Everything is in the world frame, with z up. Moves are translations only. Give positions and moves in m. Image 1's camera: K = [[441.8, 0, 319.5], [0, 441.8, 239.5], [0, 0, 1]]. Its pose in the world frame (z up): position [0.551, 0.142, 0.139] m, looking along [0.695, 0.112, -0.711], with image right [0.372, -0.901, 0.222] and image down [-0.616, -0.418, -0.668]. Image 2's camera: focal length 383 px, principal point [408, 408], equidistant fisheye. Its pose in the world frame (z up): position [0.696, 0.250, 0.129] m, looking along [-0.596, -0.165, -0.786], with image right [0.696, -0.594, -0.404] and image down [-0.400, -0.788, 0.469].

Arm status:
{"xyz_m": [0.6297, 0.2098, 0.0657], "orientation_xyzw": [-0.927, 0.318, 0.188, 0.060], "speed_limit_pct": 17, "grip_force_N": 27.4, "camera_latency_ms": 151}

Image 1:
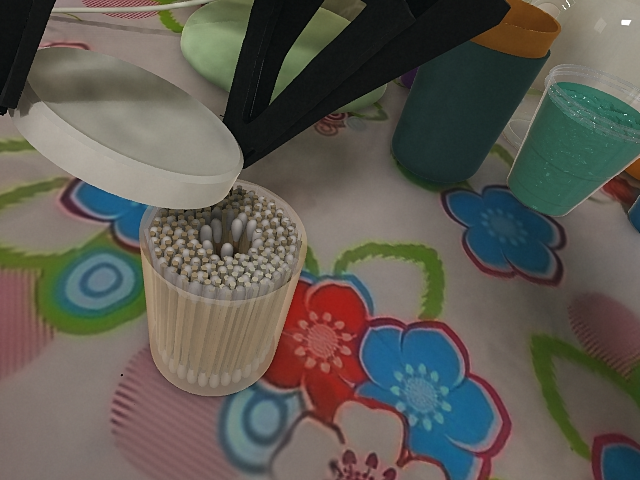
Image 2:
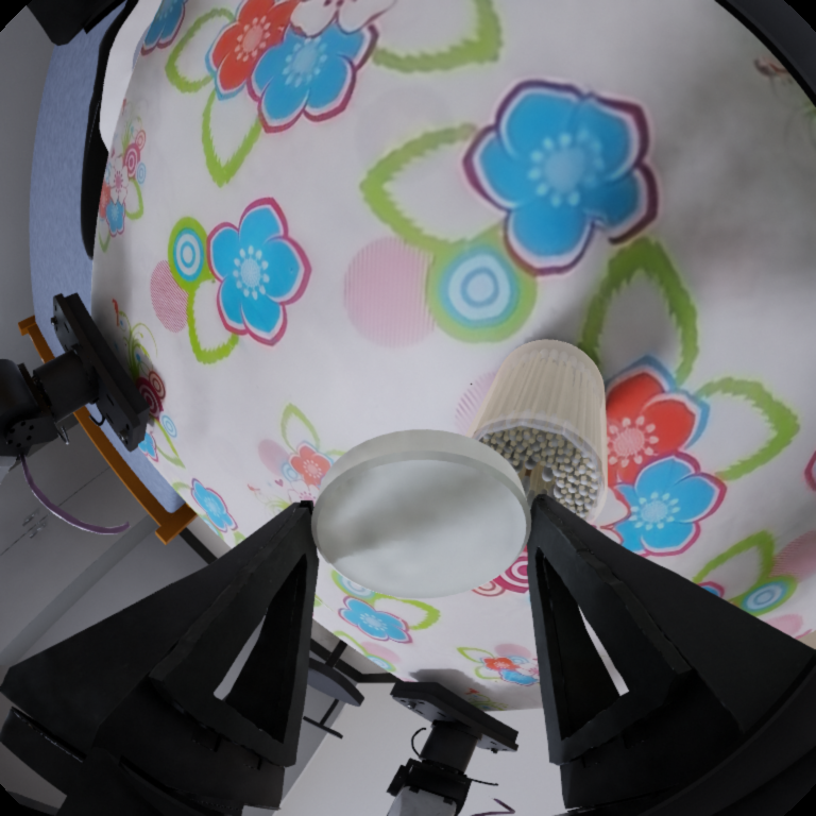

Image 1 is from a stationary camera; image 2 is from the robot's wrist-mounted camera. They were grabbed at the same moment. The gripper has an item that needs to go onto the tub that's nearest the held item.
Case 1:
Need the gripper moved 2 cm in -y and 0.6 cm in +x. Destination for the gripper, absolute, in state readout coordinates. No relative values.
[0.6357, 0.1898, 0.0657]
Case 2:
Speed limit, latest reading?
17%
